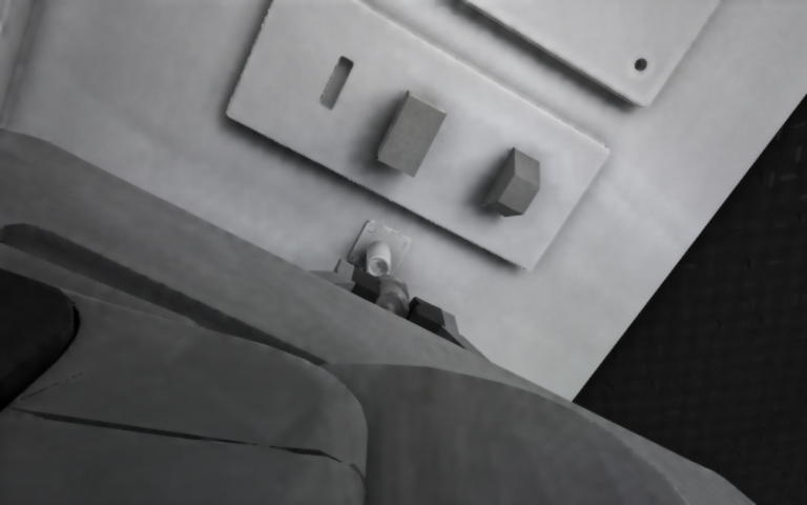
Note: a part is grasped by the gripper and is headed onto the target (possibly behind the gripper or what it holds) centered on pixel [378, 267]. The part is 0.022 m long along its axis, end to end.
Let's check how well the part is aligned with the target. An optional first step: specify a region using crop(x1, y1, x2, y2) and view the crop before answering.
crop(320, 220, 440, 340)
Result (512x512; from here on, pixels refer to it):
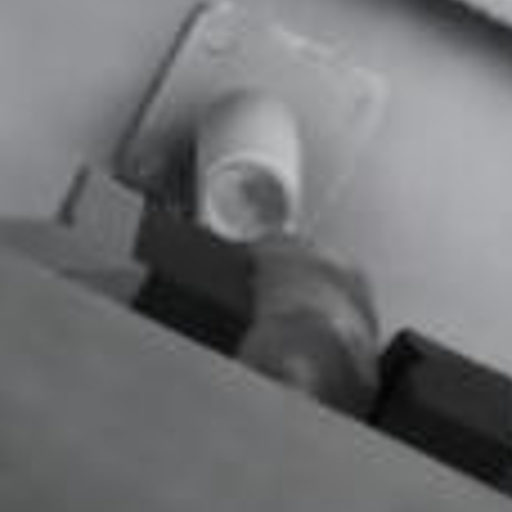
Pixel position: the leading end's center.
[287, 323]
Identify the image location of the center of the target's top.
[246, 204]
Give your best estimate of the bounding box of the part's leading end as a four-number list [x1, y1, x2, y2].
[194, 234, 380, 409]
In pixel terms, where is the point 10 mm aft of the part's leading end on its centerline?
[286, 369]
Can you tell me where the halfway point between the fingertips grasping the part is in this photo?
[279, 363]
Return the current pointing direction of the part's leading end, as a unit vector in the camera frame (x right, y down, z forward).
[-0.02, -0.27, 0.96]
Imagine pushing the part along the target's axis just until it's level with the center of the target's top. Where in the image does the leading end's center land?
[287, 315]
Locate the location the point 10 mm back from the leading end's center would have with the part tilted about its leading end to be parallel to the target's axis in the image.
[287, 380]
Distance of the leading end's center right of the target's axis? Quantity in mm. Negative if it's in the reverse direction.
3.3
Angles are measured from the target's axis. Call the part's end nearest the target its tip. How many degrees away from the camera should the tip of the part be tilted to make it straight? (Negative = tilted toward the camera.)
-5°
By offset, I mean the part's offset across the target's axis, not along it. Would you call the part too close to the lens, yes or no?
No
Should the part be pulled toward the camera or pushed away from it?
pulled
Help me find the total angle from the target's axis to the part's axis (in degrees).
5°
